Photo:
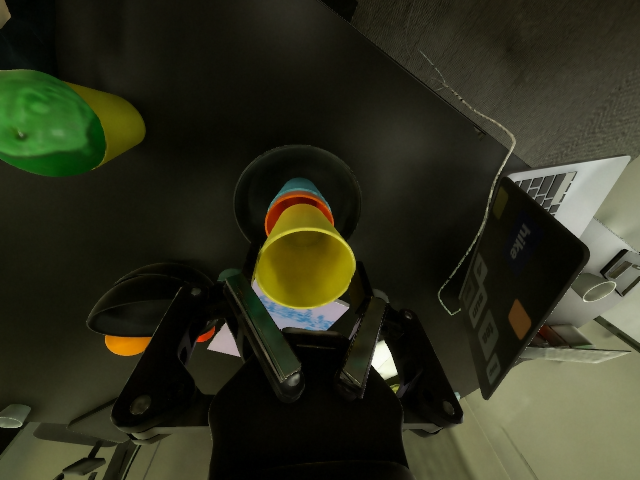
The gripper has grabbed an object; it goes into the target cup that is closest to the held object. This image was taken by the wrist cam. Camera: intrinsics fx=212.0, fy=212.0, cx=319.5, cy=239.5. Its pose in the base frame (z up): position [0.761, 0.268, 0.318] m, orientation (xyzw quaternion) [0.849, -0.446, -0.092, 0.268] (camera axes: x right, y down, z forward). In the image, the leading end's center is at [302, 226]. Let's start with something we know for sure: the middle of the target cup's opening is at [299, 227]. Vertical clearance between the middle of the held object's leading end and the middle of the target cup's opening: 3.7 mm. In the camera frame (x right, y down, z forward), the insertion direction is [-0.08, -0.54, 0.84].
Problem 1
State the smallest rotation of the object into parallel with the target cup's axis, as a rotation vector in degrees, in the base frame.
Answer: [1, -4, 0]

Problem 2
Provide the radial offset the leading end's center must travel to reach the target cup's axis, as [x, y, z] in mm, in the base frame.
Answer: [-4.3, 0.6, 0.0]

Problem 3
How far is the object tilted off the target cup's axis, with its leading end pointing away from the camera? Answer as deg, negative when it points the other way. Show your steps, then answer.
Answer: If it were straight, the object would be seen about 29° from end-on
It's seen about 26° from end-on
Its tail end leans 29 - 26 = 3° towards the camera, so its leading end points away from the camera
So: +3

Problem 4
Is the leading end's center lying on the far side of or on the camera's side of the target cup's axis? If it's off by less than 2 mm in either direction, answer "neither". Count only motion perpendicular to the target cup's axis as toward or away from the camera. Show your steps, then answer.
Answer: Leading end at [302, 226], target cup at [299, 227]
Gap along the axis ≈ 3.7 mm
Pushed straight in, it lands at [302, 225]
Its miss has a component of 2.5 px towards the camera
Scale that way ≈ 0.78 px/mm
Offset = 2.5 / 0.78 = 3.2 mm
So: camera's side

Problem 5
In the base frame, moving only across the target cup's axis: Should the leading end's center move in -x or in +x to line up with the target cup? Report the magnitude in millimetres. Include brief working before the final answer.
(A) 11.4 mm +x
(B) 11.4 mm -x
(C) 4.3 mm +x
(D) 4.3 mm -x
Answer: Move right ≈ -2.9 mm, along [0.56, -0.83, 0.00]
Move away from the camera ≈ 3.2 mm, along [-0.83, -0.56, 0.00]
x: -2.9 × 0.56 + 3.2 × -0.83 = -4.3 mm
So: D
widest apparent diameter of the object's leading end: 49 px
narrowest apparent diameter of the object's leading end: 44 px
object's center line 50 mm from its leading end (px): [304, 250]
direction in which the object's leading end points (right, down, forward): [-0.11, -0.48, 0.87]
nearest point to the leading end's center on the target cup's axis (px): [299, 229]
